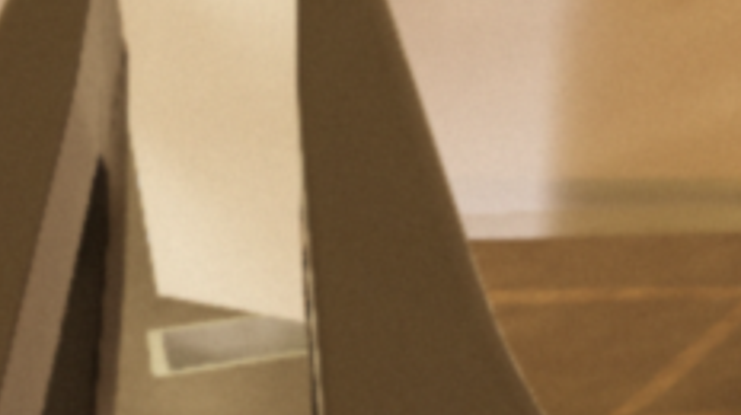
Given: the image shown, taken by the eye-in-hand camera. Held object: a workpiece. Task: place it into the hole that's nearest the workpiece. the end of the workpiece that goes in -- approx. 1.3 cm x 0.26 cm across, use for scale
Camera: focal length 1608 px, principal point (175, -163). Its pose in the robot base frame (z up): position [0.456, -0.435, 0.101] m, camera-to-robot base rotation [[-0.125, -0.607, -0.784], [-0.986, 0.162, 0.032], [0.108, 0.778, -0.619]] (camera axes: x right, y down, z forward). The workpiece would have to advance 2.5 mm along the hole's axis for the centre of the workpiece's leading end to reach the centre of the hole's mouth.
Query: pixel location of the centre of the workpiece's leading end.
(236, 295)
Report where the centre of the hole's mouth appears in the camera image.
(245, 339)
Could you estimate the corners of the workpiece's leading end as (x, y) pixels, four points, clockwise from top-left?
(164, 267), (317, 296), (311, 325), (156, 295)
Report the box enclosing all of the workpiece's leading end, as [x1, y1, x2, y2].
[156, 267, 317, 325]
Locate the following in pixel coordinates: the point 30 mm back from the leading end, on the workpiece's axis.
(212, 89)
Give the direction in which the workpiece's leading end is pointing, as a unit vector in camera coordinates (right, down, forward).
[0.08, 0.68, 0.73]
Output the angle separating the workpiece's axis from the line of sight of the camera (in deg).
27.1°
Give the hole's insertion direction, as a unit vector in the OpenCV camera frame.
[0.07, 0.61, 0.79]
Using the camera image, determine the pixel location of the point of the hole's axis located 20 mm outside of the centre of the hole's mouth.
(234, 237)
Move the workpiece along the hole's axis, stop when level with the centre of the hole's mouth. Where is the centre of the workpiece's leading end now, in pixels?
(237, 307)
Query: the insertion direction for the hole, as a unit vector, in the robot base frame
[-1.00, 0.05, 0.00]
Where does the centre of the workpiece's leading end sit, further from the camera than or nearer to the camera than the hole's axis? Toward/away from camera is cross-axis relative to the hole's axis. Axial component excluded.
further
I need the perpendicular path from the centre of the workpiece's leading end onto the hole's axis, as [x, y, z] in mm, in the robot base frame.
[0.0, -0.3, 2.8]
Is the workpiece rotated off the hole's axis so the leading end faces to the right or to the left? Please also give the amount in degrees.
0.0°
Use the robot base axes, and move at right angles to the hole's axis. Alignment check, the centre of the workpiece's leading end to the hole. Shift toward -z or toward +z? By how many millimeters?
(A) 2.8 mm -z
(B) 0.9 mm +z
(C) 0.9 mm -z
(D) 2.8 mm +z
D
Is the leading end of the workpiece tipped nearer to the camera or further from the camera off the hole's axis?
nearer
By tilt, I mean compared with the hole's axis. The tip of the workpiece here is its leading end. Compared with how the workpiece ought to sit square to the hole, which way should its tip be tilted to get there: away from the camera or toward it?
Away from the camera
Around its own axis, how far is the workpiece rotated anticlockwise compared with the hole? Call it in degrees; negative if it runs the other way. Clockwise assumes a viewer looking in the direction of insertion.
-21.0
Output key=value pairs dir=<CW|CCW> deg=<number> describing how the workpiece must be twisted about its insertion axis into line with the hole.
dir=CCW deg=21.0
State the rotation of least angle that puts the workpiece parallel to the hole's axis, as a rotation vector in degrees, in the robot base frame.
[0, -5, 0]
